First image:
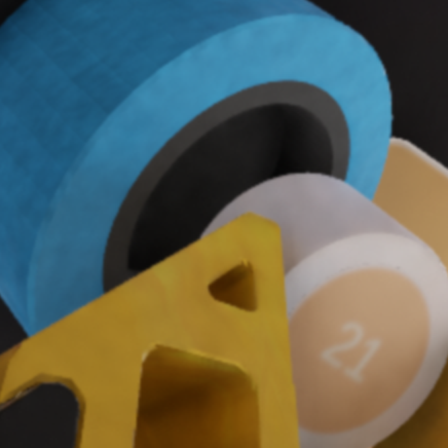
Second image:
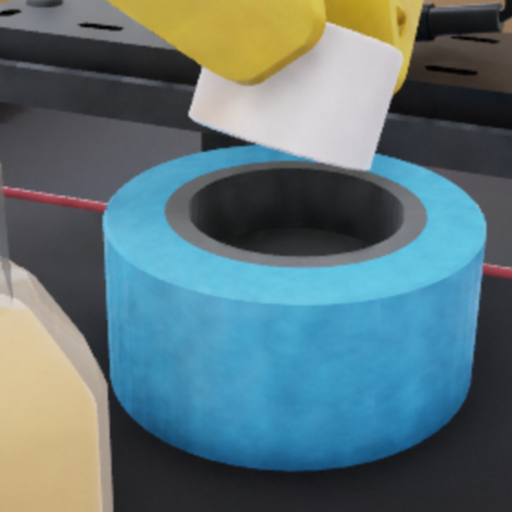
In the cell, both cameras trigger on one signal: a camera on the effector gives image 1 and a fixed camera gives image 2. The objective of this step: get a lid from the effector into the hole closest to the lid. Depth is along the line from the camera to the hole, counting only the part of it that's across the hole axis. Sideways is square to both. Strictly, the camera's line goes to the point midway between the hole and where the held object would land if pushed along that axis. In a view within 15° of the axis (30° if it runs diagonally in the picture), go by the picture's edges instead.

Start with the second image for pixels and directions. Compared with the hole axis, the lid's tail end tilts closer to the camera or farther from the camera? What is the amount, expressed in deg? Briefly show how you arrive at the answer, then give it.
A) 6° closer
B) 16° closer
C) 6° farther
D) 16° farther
If it were straight, the lid would be seen about 70° from end-on
It's seen about 86° from end-on
Its tail end leans 86 - 70 = 16° farther from the camera, so its leading end points closer to the camera
So: D
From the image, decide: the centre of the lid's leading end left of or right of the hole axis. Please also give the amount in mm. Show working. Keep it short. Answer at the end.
Leading end at (279, 144), hole at (297, 208)
Gap along the axis ≈ 10.6 mm
Pushed straight in, it lands at (277, 208)
Its miss has a component of 19.4 px left
Scale that way ≈ 6.46 px/mm
Offset = 19.4 / 6.46 = 3.0 mm
So: left, 3.0 mm
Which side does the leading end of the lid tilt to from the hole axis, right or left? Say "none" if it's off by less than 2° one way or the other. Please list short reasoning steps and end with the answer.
Leading end at (279, 144)
10 mm back along its center line: (298, 80)
If it were straight, that would be at (280, 80)
The difference has a component of 17.5 px right
At about 6.73 px/mm, that's 17.5 / 6.73 = 2.6 mm
Its tail end leans asin(2.6 / 10) = 15° that way, so its leading end points left
So: left
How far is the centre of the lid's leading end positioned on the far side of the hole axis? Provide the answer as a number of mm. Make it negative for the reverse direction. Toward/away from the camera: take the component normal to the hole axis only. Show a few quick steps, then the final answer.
The second image: leading end at (279, 144), hole at (297, 208)
The first image: leading end at (287, 275), hole at (238, 213)
Let g be the gap along the axis, d the offset away from the second image's camera, and s the offset to the right in the second image
s ≈ -3.0 mm
In the second image it looks 9.5 mm out along the axis: 0.92 g + 0.4 d = 9.5
In the first image it looks 1.6 mm across the axis (down is positive): 0.75 d - 0.66 s = 1.6
Solving: g = 10.5 mm, d = -0.5 mm
So: -0.5
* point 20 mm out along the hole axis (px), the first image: (335, 303)
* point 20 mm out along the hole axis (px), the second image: (300, 84)
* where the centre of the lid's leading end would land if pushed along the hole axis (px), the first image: (239, 230)
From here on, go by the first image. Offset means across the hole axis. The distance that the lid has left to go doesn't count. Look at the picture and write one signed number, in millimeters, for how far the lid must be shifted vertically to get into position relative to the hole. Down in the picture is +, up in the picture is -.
-1.6 mm
